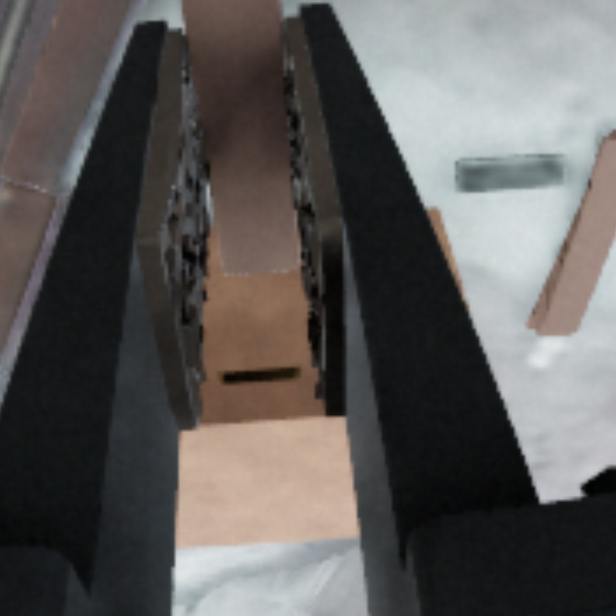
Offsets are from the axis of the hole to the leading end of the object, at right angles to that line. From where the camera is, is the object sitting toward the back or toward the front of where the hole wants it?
front
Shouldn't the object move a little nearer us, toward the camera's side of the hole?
No
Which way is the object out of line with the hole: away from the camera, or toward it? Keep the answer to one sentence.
It is out of line toward the camera.
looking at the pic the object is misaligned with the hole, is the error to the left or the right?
to the right
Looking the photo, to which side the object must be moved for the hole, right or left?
Left
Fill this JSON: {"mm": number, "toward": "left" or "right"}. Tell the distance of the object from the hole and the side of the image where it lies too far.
{"mm": 2, "toward": "right"}
